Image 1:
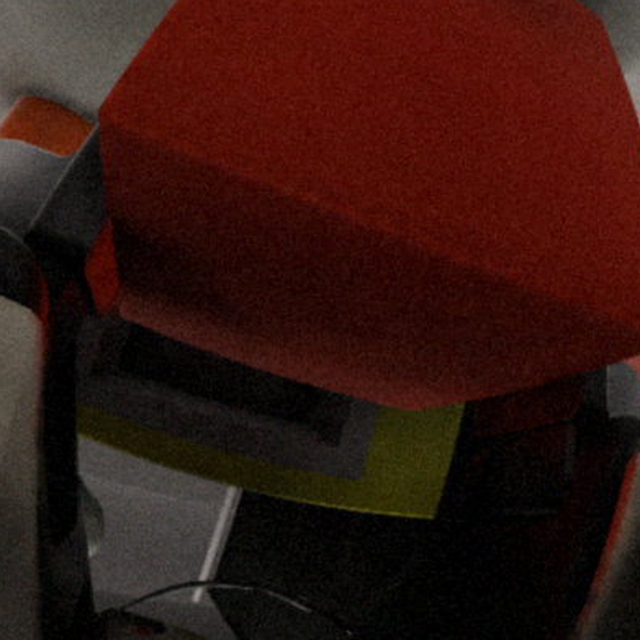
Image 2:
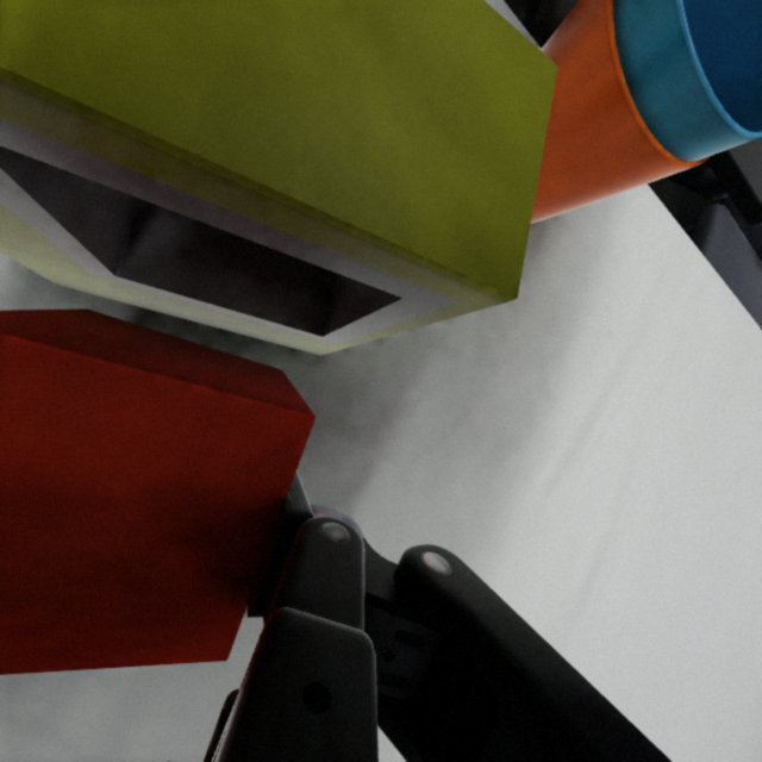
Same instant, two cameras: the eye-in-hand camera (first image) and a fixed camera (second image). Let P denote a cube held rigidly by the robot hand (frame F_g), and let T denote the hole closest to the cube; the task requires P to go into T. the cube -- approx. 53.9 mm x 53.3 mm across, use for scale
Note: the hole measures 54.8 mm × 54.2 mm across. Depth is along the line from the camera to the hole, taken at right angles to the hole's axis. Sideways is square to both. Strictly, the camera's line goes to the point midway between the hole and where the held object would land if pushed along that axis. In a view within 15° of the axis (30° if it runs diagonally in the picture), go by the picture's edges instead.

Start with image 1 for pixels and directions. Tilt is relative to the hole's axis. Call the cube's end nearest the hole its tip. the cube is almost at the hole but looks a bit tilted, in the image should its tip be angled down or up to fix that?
its tip should be angled up.
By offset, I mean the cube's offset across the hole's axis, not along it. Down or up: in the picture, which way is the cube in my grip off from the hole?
up
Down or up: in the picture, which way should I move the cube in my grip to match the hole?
down
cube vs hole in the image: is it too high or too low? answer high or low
high
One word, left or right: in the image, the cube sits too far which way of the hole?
right
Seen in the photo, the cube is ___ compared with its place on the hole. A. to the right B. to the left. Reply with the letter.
A
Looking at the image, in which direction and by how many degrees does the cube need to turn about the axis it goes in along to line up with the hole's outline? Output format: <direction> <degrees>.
counterclockwise 2
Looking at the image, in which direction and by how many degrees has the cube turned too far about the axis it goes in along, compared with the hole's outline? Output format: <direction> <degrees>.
clockwise 2
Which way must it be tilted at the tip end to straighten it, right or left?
right
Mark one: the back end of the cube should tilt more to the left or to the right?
left
